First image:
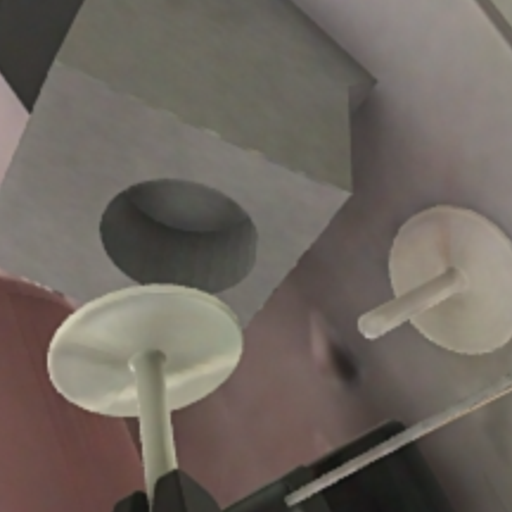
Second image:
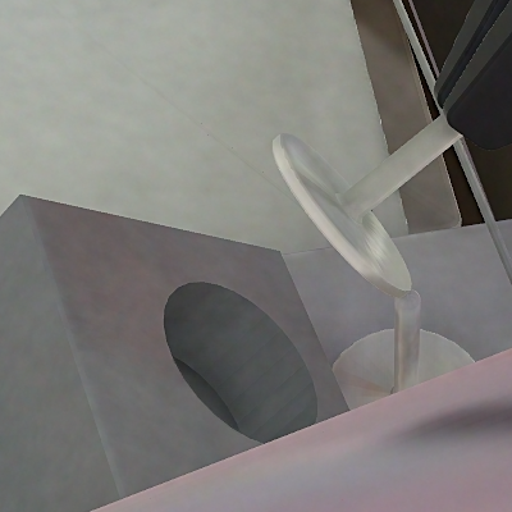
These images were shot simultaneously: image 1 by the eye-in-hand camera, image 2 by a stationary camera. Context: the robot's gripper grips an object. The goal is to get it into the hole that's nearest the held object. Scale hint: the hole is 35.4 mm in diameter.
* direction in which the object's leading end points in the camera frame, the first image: [-0.15, -0.56, 0.81]
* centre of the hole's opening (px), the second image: (241, 361)
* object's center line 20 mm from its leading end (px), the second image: (426, 145)
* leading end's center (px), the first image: (146, 348)
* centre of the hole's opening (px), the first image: (178, 240)
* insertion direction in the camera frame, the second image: [-0.59, 0.64, 0.49]
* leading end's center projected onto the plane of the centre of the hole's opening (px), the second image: (216, 331)
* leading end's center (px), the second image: (337, 218)
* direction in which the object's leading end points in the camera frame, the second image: [-0.73, 0.63, 0.25]

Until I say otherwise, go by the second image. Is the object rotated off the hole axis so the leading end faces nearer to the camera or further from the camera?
nearer

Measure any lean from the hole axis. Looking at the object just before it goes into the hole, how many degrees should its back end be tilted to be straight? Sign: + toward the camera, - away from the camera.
+16°
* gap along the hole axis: 34 mm
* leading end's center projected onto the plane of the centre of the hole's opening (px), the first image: (175, 216)
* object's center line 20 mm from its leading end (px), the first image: (159, 454)
